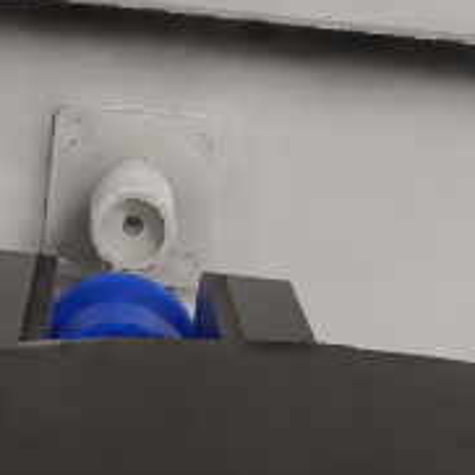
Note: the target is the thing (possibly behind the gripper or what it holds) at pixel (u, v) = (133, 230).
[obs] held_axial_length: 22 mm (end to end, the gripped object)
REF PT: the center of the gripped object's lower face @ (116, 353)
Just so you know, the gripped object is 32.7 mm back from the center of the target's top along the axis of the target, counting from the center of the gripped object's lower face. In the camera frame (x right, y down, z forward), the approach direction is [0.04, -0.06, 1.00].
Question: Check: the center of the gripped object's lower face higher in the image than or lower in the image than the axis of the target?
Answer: lower

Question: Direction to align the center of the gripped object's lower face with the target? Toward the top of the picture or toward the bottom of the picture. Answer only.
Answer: up

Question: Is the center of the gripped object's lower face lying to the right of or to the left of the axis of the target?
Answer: left

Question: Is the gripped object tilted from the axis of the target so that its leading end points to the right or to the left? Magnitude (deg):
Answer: 0°
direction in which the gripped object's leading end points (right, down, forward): [0.03, -0.06, 1.00]
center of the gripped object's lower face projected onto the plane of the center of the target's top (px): (117, 259)
